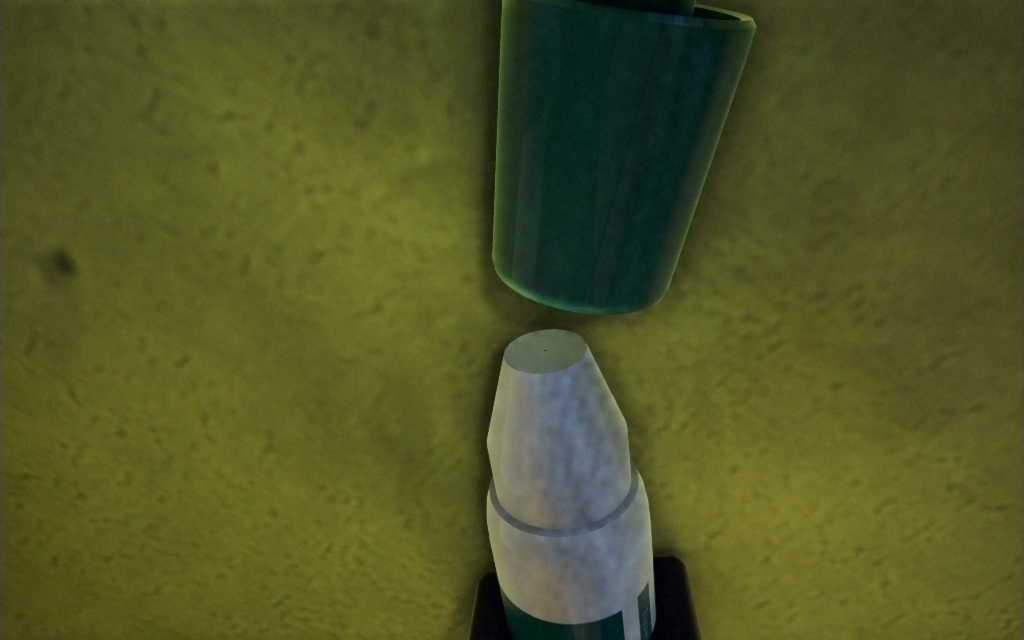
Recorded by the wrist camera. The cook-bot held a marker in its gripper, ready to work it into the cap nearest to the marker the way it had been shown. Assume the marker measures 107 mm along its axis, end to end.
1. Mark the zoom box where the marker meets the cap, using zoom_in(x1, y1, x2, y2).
zoom_in(250, 10, 880, 640)
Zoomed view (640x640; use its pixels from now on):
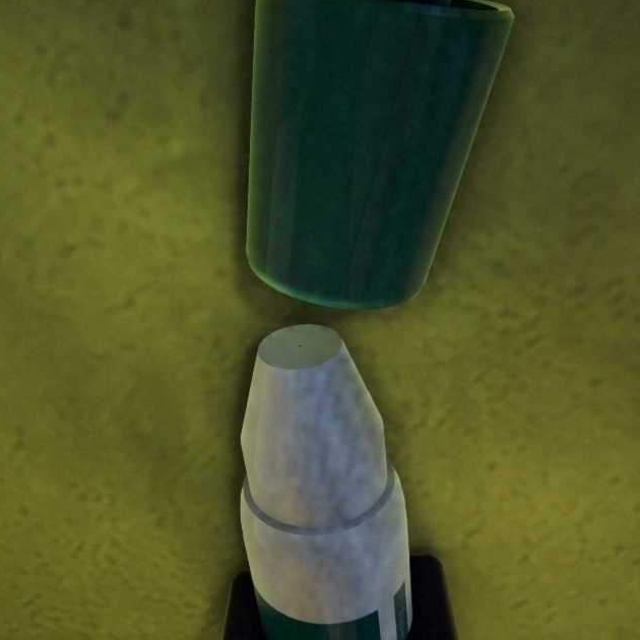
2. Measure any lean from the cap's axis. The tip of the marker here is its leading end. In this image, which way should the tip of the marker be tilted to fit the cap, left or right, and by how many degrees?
Right, 14.7 degrees
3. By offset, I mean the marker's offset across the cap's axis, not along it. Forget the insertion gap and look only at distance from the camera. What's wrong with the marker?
Too close to the camera.
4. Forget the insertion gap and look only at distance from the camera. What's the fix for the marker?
Move it away from the camera.
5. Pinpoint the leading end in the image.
[299, 345]
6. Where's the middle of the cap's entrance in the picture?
[334, 267]
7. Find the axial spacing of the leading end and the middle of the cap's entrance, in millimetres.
8.2 mm
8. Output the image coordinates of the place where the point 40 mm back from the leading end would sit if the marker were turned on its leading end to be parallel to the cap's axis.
[252, 627]
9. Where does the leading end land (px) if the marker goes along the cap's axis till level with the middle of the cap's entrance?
[312, 267]
